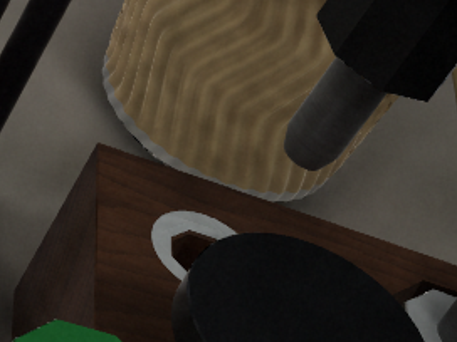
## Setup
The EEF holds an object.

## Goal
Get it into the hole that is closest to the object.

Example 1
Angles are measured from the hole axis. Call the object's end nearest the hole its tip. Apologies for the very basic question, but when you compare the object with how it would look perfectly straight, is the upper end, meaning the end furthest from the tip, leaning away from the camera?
Yes
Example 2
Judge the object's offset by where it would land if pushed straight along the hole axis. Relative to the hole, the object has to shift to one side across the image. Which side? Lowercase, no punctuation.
left
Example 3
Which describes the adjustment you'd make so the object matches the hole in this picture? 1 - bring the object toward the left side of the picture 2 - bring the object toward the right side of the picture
1
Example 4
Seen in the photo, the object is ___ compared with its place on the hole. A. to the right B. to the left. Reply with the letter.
A
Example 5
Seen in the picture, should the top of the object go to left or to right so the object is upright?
left
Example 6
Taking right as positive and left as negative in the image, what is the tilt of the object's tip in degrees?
-4°
